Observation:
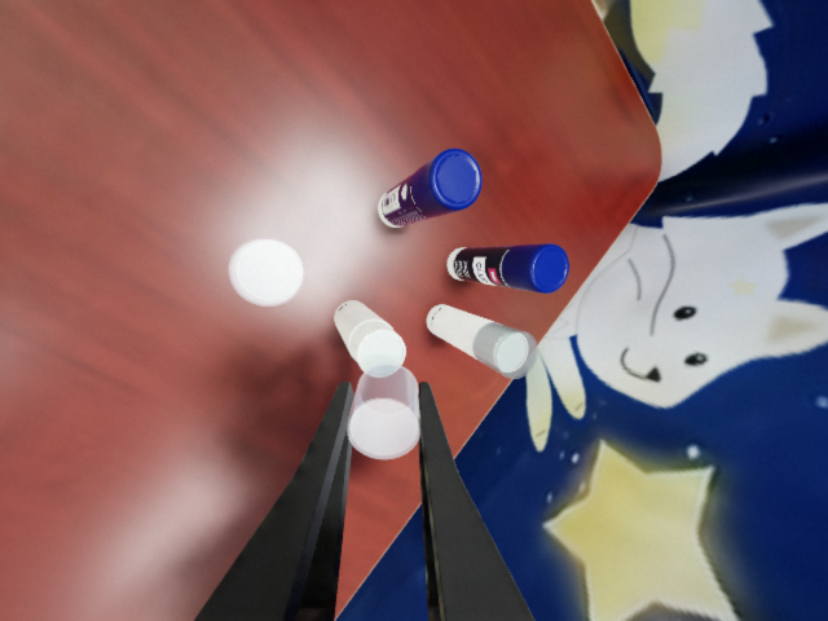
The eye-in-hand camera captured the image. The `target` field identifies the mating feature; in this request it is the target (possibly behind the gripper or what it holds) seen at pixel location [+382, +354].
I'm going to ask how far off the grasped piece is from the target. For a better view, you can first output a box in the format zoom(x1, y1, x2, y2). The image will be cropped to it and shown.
zoom(300, 280, 470, 450)
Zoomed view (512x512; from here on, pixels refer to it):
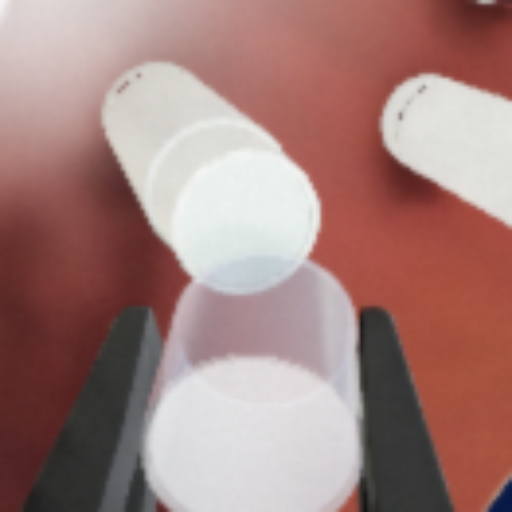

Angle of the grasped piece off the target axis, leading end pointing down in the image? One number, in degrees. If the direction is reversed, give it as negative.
-7

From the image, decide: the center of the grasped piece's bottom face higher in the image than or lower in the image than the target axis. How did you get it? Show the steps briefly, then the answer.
Leading end at (265, 332), target at (248, 223)
Gap along the axis ≈ 13.8 mm
Pushed straight on, it lands at (241, 295)
Its miss has a component of 70.6 px down in the image
Scale that way ≈ 6.38 px/mm
Offset = 70.6 / 6.38 = 11.1 mm
So: lower

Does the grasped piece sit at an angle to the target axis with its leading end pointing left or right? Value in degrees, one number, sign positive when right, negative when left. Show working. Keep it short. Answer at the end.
Leading end at (265, 332)
20 mm back along its center line: (255, 426)
If it were straight, that would be at (310, 401)
The difference has a component of 52.7 px left
At about 8.46 px/mm, that's 52.7 / 8.46 = 6.2 mm
Its rear end leans asin(6.2 / 20) = 18° that way, so its leading end points right
So: 18

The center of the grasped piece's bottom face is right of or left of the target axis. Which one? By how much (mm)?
1.2 mm left

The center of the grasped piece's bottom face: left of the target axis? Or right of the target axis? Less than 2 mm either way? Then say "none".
none

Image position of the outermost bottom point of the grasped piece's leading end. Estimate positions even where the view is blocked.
(267, 410)

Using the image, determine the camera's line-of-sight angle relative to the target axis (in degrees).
22

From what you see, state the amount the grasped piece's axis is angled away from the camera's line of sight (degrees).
32

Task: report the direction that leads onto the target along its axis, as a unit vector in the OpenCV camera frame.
[-0.34, -0.16, 0.93]

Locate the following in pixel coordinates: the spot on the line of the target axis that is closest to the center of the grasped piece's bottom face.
(273, 253)
